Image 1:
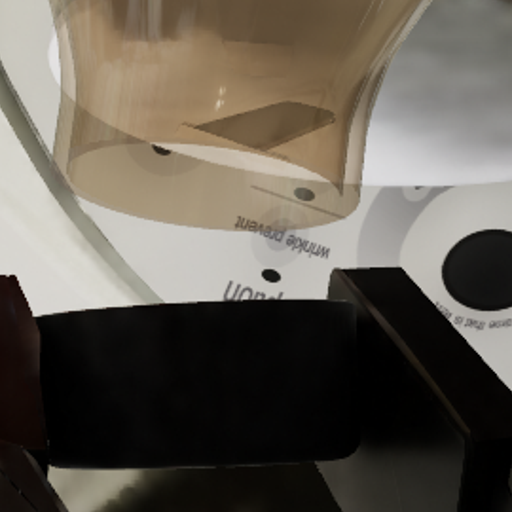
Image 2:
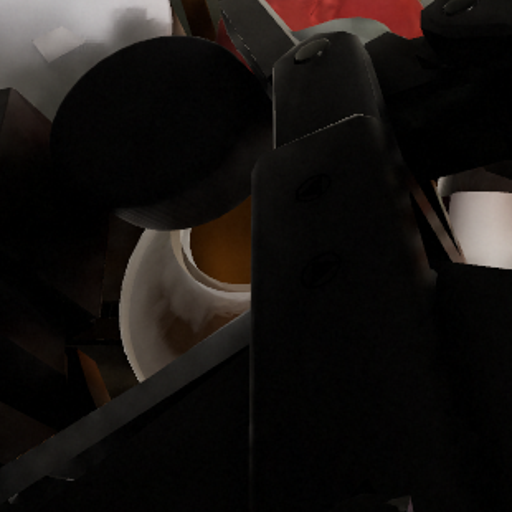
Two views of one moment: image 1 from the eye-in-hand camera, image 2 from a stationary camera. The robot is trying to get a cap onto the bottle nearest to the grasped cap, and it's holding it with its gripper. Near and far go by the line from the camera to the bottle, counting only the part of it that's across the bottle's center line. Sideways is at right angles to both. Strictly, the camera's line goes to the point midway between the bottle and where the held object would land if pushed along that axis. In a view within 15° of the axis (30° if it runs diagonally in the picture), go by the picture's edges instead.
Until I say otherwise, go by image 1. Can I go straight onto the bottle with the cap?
Not yet. Tilt the cap's rear end 11° left and 9° towards the camera, pivoting on its leading end. Move the cap 14.1 mm towards the camera. Then slide it straight on.
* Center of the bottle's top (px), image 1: [202, 189]
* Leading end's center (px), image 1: [188, 311]
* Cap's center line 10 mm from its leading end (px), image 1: [192, 419]
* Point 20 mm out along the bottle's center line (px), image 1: [167, 418]
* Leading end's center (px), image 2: [194, 145]
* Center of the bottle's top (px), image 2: [253, 216]
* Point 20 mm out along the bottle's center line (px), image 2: [234, 176]
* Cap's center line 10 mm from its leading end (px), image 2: [163, 120]
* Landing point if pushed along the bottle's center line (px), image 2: [204, 162]
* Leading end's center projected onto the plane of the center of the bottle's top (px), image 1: [200, 232]
